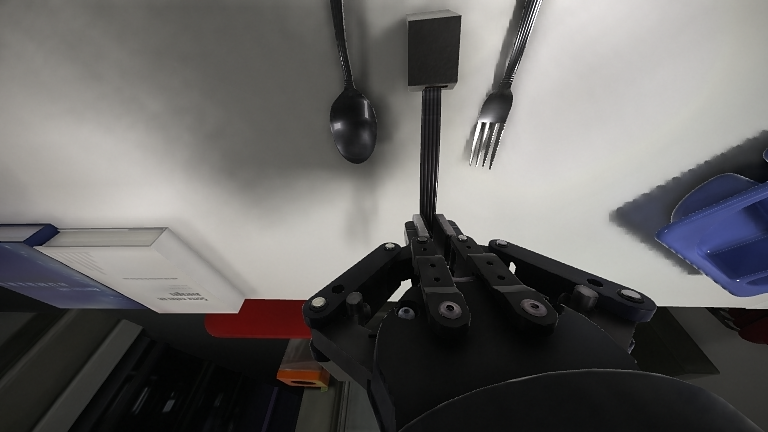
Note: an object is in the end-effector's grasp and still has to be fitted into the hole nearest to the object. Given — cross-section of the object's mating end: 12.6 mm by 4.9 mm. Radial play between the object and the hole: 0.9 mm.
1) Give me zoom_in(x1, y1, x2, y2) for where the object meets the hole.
zoom_in(370, 70, 470, 170)
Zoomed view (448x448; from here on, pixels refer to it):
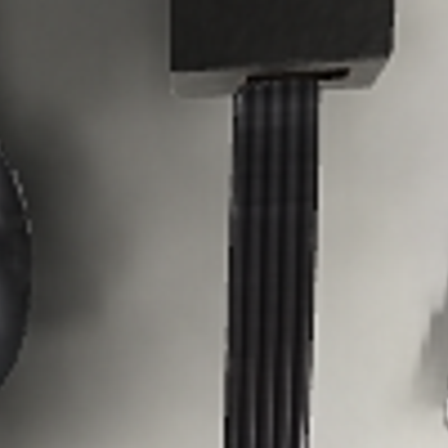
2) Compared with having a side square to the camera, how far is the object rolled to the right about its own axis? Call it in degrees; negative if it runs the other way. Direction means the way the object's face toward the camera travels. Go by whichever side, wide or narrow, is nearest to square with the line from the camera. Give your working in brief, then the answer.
Across its leading end, its midline runs from (234, 87) to (319, 81)
Square to the camera, that would run from (234, 87) to (319, 81)
So it's rolled about 0°
Answer: 0
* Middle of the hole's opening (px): (297, 77)
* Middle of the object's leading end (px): (277, 84)
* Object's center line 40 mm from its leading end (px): (266, 379)
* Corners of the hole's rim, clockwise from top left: (246, 74), (352, 67), (346, 79), (245, 85)
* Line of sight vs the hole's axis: 78°
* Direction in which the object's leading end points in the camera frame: [-0.02, -0.96, -0.29]
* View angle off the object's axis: 78°
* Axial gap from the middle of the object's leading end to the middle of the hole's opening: 1.3 mm
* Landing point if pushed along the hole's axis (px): (277, 73)
